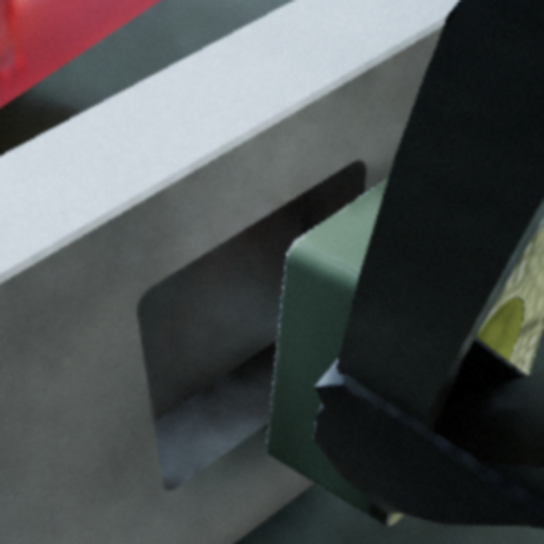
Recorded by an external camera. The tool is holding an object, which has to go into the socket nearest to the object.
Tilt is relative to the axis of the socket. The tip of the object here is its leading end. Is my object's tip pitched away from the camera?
No.
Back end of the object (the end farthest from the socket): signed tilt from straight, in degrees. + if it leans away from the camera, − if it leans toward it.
5.9°
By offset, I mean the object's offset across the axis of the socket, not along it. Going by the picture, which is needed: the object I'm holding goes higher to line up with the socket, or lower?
lower
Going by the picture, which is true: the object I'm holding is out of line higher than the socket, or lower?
higher
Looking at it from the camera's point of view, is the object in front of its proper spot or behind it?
behind
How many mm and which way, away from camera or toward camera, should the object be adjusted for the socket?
7 mm toward the camera.
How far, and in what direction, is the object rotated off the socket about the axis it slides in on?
7.6 degrees clockwise
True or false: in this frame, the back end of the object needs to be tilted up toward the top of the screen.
False
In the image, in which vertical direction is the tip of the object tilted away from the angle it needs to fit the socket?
Down
